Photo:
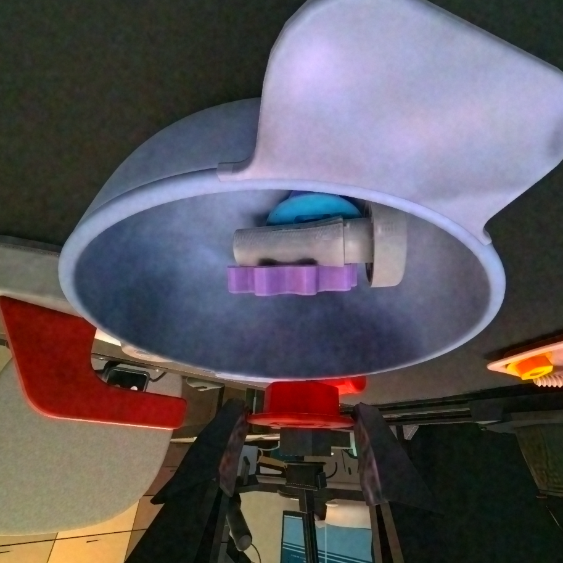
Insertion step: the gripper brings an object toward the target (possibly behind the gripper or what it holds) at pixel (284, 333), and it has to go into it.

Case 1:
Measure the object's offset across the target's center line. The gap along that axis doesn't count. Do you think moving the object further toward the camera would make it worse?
No
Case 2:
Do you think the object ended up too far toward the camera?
No
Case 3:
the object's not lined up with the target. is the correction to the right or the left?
to the left
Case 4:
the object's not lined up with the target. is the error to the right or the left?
to the right
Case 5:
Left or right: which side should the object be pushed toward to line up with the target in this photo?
left
